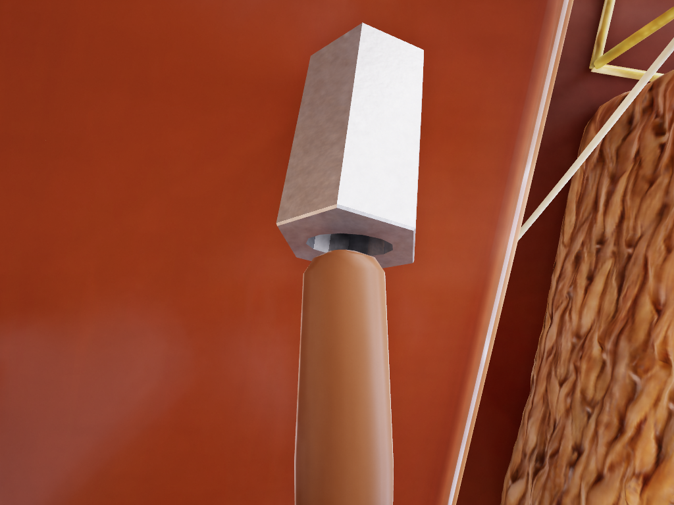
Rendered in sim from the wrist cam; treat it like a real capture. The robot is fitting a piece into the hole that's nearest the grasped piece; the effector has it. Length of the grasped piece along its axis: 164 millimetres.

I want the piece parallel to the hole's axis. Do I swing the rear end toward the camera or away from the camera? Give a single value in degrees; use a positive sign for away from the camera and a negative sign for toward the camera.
-12
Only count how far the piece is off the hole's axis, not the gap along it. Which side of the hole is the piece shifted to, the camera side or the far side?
The camera side, 3.4 mm.
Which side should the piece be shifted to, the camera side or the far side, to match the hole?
The far side, 3.4 mm.
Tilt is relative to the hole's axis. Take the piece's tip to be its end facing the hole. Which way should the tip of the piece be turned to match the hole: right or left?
Right
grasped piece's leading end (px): (343, 254)
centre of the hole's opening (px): (348, 245)
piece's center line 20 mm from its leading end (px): (343, 355)
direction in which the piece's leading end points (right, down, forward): [0.01, -0.98, 0.20]
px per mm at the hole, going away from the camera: 1.9
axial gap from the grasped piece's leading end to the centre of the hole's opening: 3.8 mm
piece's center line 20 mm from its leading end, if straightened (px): (331, 353)
